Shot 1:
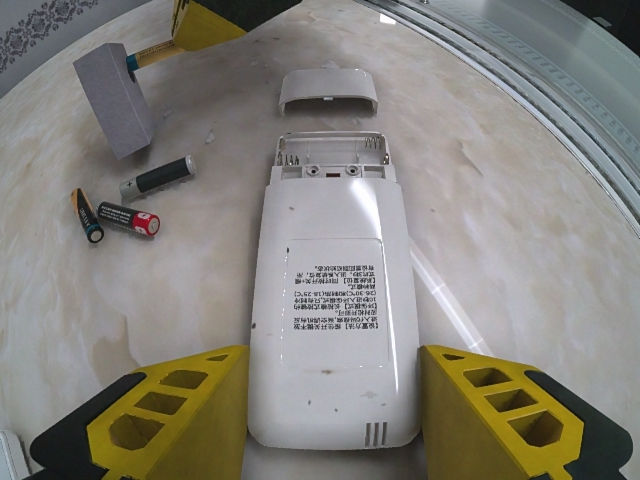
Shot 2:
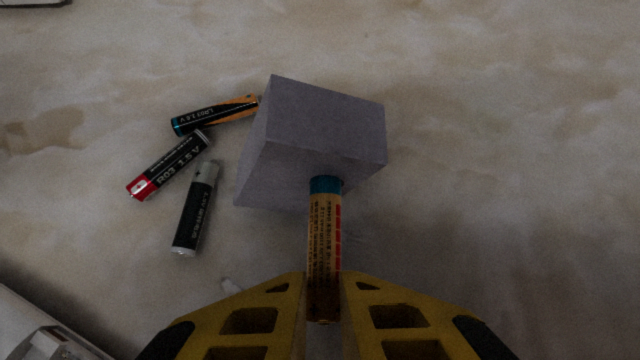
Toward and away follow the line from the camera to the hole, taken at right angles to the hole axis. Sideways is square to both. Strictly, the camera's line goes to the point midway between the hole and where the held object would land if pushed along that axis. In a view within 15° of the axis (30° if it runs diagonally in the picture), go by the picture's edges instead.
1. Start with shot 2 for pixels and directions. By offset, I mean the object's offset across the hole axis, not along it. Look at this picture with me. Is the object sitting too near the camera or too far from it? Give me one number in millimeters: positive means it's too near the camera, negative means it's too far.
+6.8 mm
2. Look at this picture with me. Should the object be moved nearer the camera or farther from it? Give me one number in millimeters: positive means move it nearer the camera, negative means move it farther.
-6.8 mm
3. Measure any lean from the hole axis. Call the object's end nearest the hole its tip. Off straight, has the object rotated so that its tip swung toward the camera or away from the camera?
Toward the camera
